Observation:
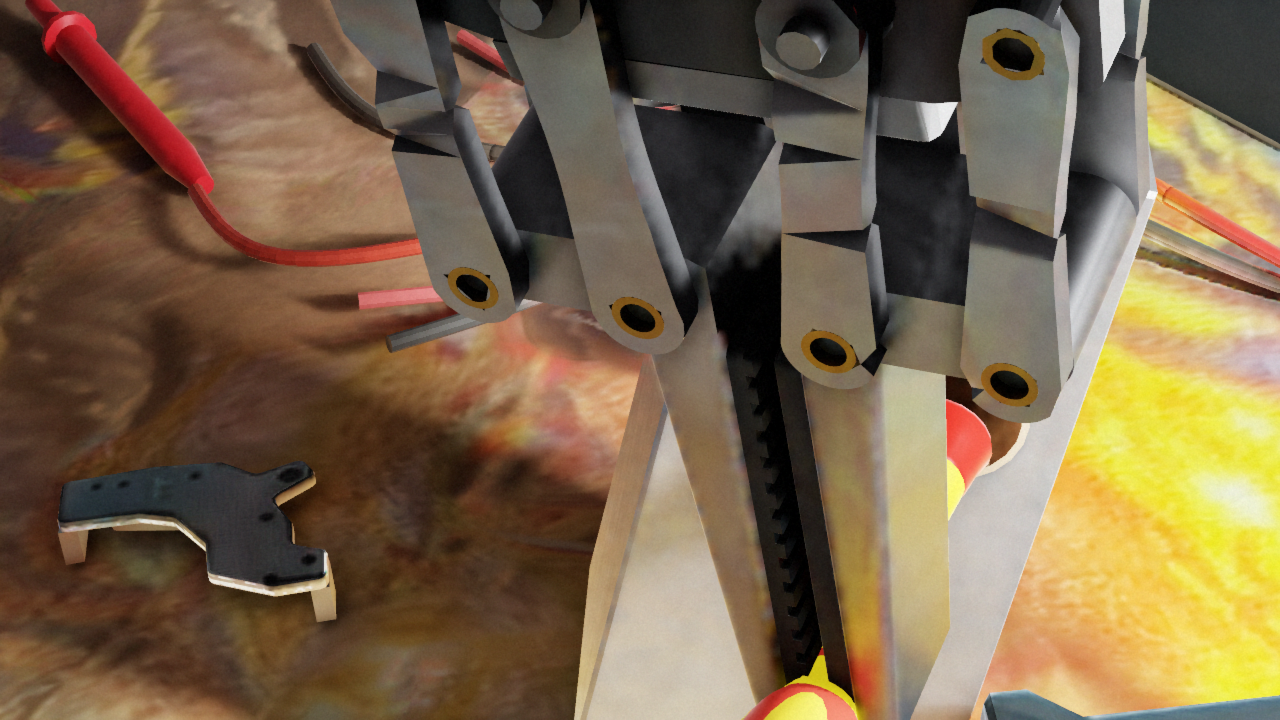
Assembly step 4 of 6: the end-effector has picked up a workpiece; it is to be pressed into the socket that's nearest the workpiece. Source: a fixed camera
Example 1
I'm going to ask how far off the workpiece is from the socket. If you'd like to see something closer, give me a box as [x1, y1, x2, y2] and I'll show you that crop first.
[800, 280, 1040, 520]
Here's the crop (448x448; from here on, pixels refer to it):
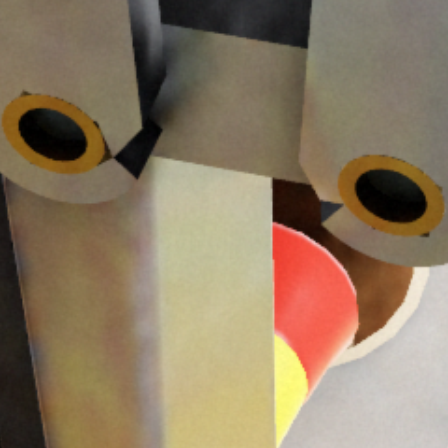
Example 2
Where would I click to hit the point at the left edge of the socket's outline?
(180, 271)
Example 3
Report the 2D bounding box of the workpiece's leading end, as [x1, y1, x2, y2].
[183, 207, 364, 344]
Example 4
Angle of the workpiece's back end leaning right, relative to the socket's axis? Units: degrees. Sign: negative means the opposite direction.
-21
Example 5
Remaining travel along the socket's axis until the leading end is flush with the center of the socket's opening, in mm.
6.4 mm
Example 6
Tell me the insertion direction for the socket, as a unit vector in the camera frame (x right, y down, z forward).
[0.05, -0.55, 0.83]
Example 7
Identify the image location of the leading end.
(273, 276)
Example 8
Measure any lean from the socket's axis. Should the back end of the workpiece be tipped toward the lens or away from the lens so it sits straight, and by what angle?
Toward the lens, 11°
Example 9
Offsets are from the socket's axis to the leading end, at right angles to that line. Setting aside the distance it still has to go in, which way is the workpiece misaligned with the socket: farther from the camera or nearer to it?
Nearer
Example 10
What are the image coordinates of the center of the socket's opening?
(297, 264)
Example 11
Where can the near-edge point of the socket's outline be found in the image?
(291, 167)
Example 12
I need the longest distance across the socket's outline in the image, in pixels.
234 px
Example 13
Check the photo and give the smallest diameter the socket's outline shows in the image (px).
191 px
